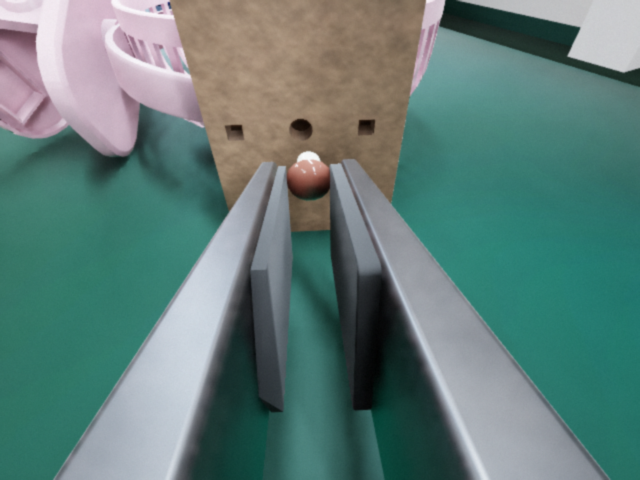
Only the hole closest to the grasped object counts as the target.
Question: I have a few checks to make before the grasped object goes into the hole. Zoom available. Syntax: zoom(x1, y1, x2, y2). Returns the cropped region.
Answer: zoom(240, 110, 360, 230)
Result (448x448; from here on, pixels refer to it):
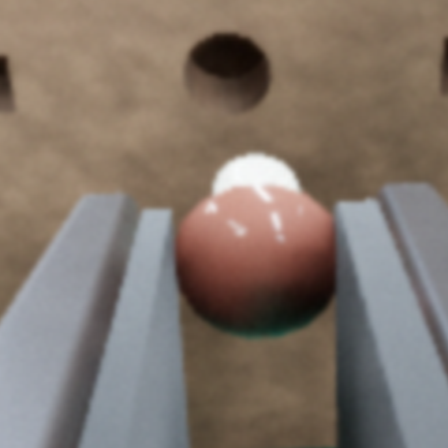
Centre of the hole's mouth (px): (227, 75)
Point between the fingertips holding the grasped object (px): (264, 385)
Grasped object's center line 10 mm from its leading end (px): (259, 268)
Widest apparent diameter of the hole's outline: 88 px
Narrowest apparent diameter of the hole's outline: 81 px
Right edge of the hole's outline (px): (271, 75)
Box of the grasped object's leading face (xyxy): [212, 155, 299, 231]
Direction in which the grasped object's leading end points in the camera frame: [-0.05, -0.70, 0.71]
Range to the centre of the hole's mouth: 11.4 cm
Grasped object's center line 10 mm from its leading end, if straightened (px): (259, 269)
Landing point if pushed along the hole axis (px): (250, 75)
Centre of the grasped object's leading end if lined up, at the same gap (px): (229, 194)
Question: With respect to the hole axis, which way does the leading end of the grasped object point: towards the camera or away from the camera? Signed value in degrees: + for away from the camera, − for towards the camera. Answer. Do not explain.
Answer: 1
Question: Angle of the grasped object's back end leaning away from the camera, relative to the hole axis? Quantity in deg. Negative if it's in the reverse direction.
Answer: -1
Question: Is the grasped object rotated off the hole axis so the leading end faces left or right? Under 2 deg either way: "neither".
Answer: neither
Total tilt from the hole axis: 1 deg
